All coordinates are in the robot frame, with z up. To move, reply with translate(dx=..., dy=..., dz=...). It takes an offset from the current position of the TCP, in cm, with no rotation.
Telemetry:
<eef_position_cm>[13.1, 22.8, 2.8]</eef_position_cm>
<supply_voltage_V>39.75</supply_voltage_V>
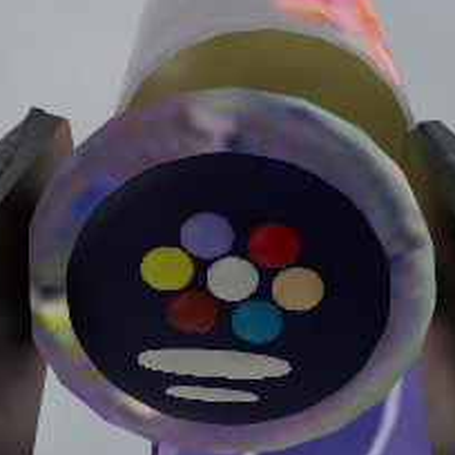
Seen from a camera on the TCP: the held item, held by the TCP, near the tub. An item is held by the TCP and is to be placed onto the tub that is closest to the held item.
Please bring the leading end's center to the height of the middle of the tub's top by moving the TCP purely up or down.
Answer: translate(dx=0.0, dy=0.0, dz=-2.5)
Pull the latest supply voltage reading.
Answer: 39.75 V
